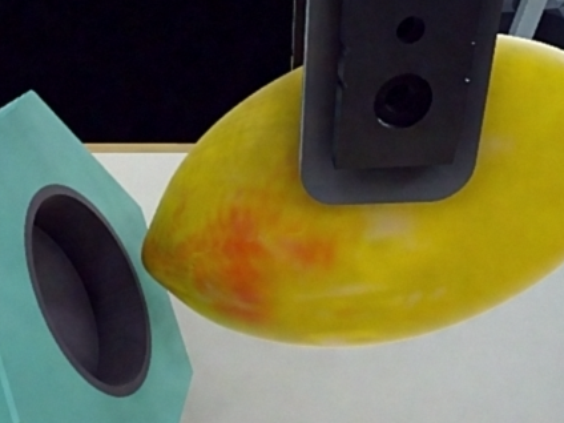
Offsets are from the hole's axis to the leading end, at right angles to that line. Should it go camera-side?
Yes.

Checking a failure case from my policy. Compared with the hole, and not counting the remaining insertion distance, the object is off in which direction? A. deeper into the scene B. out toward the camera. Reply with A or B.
A

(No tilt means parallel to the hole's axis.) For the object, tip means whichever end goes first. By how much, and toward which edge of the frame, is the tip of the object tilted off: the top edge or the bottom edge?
7° toward the top edge

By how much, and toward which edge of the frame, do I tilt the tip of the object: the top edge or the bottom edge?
7° toward the bottom edge

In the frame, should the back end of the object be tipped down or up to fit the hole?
up

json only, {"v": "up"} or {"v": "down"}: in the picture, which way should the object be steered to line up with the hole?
{"v": "down"}

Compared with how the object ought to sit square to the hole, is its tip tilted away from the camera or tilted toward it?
Toward it
